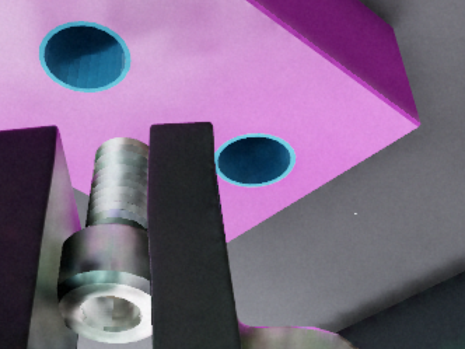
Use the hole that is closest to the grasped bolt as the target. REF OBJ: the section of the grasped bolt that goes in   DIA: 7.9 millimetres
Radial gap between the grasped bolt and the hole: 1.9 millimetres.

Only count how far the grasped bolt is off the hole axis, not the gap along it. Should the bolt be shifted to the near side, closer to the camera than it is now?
Yes
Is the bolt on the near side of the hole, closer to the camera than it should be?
No
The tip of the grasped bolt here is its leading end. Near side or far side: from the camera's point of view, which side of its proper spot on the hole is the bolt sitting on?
Far side
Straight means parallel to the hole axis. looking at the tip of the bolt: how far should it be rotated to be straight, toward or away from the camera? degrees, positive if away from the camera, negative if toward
-4°
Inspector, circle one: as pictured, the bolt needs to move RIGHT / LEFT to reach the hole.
Left
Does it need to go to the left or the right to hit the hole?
left
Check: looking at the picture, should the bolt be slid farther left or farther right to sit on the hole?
Farther left
